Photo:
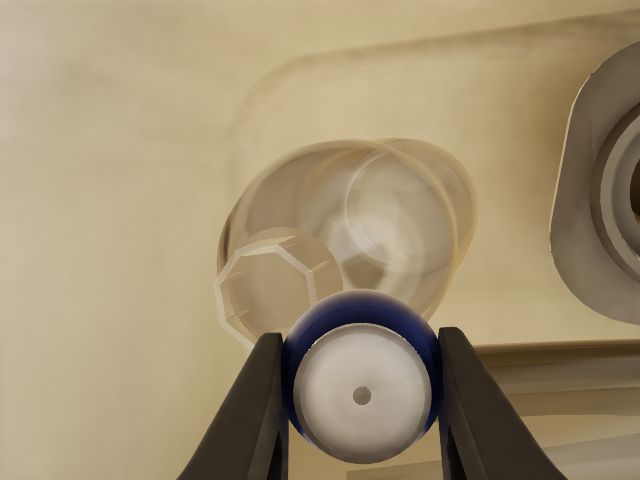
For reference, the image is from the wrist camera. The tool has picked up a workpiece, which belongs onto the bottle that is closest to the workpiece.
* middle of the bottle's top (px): (265, 299)
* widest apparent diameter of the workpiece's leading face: 153 px
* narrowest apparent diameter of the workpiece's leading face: 150 px
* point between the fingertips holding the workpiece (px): (360, 352)
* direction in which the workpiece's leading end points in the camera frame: [0.05, 0.04, 1.00]
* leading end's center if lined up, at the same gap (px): (258, 304)
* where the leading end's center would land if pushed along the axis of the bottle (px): (365, 358)
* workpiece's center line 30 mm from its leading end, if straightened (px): (315, 432)
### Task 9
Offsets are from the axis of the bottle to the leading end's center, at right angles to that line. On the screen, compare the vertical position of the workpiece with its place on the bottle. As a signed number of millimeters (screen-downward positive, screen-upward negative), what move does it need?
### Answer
-9.6 mm
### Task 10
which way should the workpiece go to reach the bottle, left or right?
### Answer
left
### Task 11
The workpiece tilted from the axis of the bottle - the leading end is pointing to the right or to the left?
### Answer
left
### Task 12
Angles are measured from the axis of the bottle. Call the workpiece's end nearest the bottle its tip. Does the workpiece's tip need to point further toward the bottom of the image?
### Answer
No
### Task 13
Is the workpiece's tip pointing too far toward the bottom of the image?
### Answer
Yes
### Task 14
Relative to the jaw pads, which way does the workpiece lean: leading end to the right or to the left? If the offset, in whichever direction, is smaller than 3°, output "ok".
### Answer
ok
